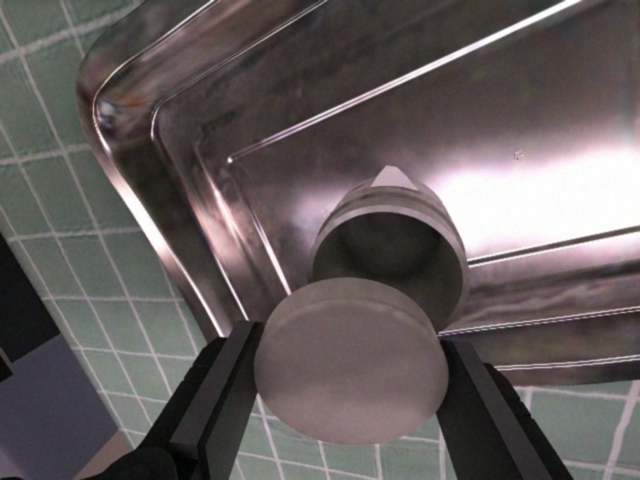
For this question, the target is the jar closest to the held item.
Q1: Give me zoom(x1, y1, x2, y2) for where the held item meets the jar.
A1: zoom(170, 110, 540, 480)
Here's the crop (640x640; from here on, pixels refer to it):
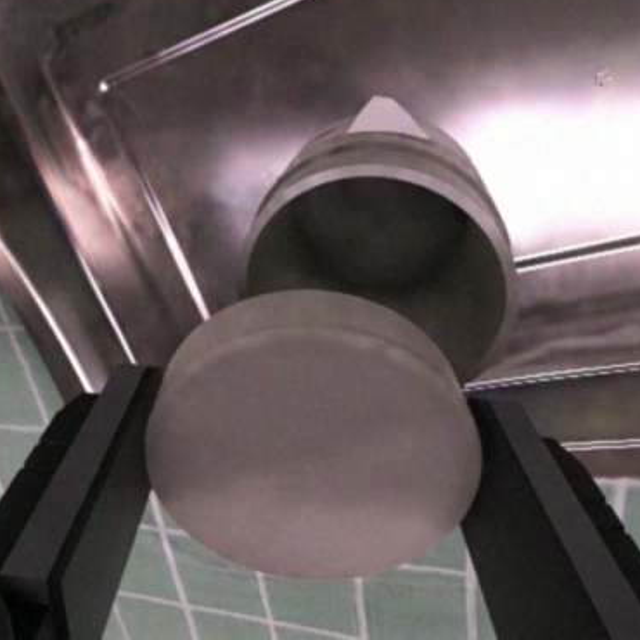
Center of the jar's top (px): (367, 297)
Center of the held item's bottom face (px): (307, 418)
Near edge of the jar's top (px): (394, 164)
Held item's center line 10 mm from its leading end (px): (308, 465)
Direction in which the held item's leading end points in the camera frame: [0.08, -0.37, 0.92]
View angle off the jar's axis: 30.1 degrees
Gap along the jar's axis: 5.7 mm
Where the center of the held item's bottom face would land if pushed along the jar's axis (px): (312, 397)
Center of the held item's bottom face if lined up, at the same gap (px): (365, 315)
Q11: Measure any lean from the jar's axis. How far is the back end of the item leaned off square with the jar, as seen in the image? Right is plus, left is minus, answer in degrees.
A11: 10.3°
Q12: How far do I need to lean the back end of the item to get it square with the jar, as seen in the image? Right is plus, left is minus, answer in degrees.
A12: -10.3°
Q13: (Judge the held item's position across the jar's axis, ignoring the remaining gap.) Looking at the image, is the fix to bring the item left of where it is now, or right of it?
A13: The fix is to bring it right.
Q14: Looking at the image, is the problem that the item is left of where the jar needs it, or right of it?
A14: It's left of it.
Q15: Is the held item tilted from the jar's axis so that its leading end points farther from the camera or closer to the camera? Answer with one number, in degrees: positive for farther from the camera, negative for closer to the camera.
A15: 1.3
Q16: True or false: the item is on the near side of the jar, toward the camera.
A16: False
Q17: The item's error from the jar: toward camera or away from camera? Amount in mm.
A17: Away from camera, 23.7 mm.
